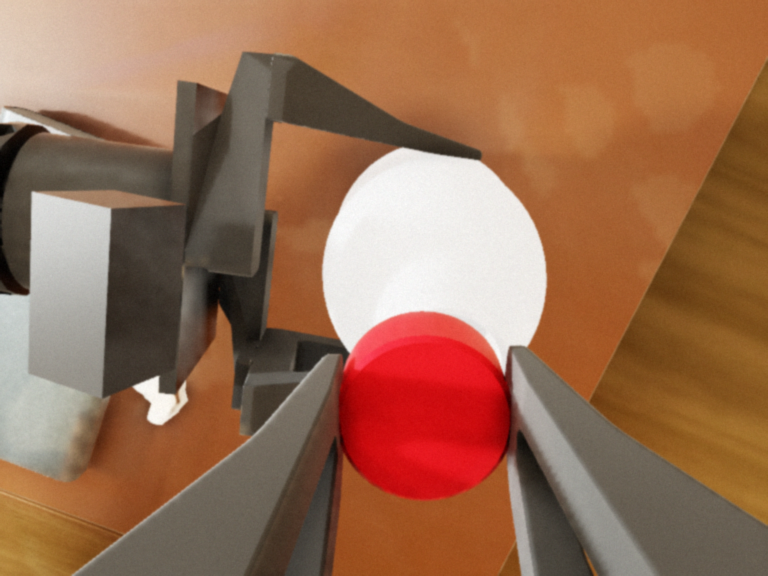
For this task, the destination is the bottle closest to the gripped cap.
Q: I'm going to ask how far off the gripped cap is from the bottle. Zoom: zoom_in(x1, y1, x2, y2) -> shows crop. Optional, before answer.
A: zoom_in(290, 250, 570, 530)
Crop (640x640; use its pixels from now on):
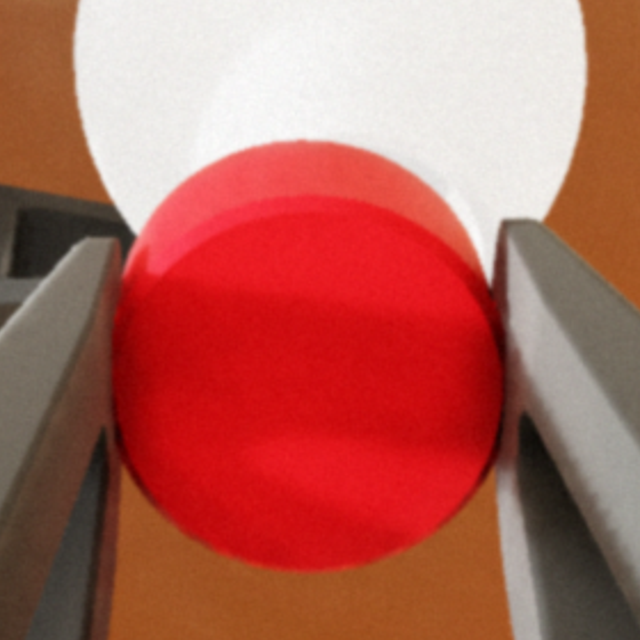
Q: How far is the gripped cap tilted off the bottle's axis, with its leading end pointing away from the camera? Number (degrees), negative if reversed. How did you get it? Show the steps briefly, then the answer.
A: If it were straight, the gripped cap would be seen about 21° from end-on
It's seen about 22° from end-on
Its rear end leans 22 - 21 = 1° farther from the camera, so its leading end points closer to the camera
Final answer: -1
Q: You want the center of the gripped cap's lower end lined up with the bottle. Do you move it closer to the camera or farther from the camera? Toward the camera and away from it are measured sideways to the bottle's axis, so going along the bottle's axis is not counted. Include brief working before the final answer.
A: Leading end at (302, 316), bottle at (358, 267)
Gap along the axis ≈ 6.3 mm
Pushed straight on, it lands at (301, 289)
Its miss has a component of 17.3 px farther from the camera
Scale that way ≈ 10.72 px/mm
Offset = 17.3 / 10.72 = 1.6 mm
Final answer: Closer
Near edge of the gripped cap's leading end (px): (284, 139)
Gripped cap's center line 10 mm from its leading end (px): (306, 365)
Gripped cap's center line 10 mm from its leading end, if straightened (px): (304, 363)
